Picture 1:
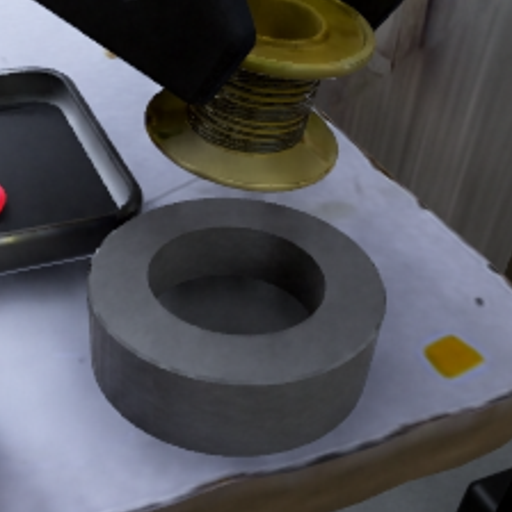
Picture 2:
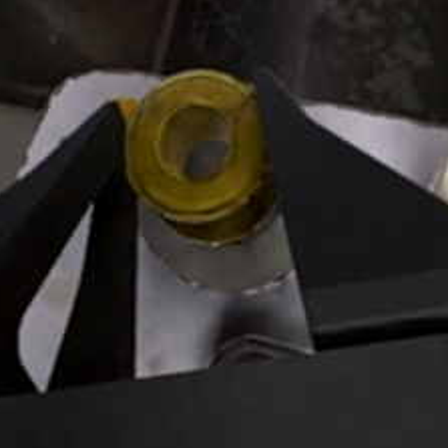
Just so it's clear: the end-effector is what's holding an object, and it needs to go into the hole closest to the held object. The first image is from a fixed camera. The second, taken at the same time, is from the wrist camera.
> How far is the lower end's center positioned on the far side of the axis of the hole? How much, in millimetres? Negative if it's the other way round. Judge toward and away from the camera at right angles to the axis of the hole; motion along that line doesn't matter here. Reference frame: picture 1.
2.3
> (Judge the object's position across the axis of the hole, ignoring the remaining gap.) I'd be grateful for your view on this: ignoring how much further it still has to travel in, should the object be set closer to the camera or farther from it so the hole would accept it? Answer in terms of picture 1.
closer
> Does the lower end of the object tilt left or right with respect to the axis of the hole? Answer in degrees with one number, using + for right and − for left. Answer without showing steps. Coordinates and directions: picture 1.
-8
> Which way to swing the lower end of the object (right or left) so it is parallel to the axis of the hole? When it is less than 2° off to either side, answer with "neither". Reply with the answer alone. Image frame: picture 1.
right
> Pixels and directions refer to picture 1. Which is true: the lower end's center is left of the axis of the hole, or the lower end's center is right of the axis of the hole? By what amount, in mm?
left, 1.7 mm
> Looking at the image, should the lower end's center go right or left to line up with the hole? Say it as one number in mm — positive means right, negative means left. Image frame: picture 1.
1.7
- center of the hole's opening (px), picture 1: (236, 276)
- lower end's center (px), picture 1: (240, 135)
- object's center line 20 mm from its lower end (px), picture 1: (270, 15)
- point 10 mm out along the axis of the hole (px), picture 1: (241, 231)
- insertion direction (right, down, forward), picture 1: [-0.03, 0.73, 0.68]
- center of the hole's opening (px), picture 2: (227, 179)
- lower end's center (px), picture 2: (213, 170)
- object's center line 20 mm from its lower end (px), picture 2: (193, 140)
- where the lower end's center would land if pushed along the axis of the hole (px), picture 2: (226, 190)
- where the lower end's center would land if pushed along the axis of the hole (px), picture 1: (228, 268)
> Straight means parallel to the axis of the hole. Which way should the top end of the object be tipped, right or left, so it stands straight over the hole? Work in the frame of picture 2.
It should be tipped right.
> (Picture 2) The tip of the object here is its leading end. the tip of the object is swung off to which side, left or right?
right
